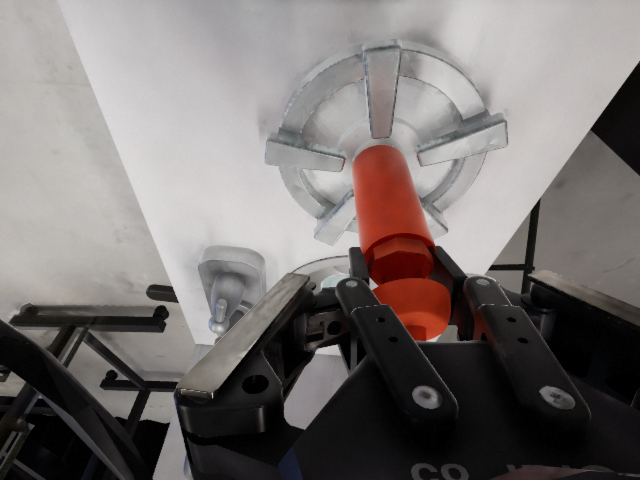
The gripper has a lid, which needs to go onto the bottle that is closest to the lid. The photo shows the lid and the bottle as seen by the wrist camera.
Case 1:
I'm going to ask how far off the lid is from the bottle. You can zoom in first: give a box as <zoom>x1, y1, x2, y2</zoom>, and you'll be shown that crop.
<zoom>350, 230, 480, 360</zoom>
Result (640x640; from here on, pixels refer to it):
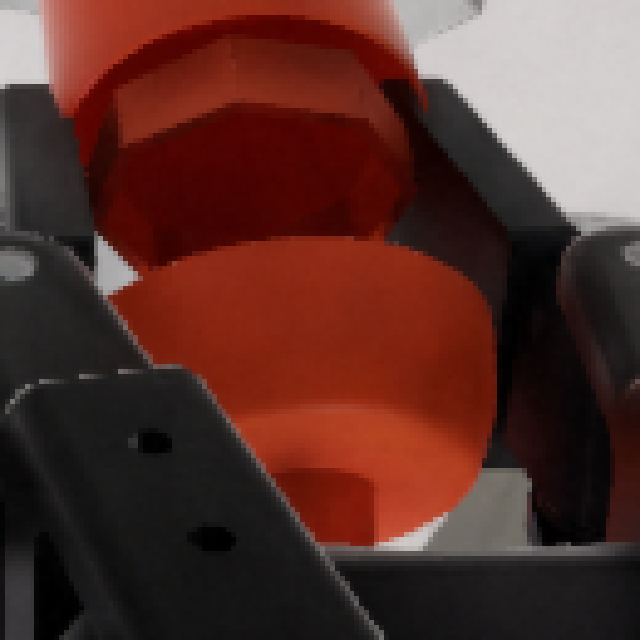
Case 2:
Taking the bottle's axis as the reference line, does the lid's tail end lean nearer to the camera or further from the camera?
further
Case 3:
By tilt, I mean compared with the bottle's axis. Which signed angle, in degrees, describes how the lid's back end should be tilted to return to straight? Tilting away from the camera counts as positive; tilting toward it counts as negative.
-4°
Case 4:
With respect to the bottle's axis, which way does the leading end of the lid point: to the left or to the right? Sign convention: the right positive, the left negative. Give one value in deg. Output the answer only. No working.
-1
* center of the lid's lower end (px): [273, 350]
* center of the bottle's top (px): [251, 207]
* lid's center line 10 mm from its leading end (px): [291, 459]
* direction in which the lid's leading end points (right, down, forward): [0.02, -0.77, 0.64]
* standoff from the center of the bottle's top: 0.016 m
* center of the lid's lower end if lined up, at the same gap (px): [273, 351]
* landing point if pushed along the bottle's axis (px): [251, 205]
